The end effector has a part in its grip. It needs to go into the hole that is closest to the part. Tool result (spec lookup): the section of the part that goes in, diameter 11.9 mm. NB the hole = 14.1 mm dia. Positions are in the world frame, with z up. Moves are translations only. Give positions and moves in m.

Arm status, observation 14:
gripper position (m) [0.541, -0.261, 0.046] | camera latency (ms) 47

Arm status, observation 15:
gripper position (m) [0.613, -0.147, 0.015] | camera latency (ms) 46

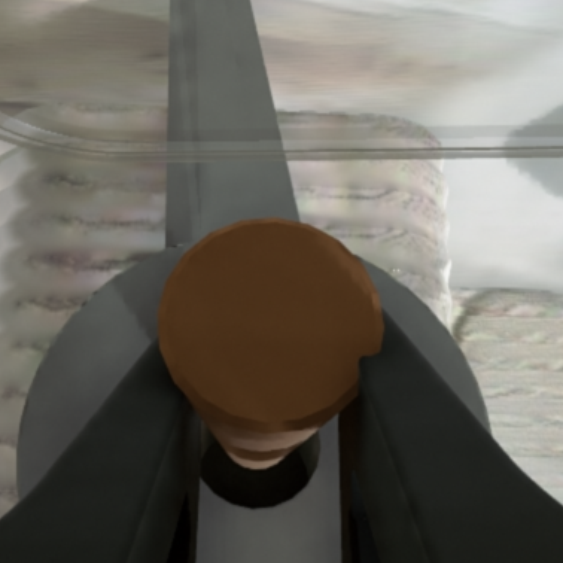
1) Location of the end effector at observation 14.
[0.541, -0.261, 0.046]
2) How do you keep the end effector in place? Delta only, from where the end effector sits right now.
[0.000, 0.000, 0.000]
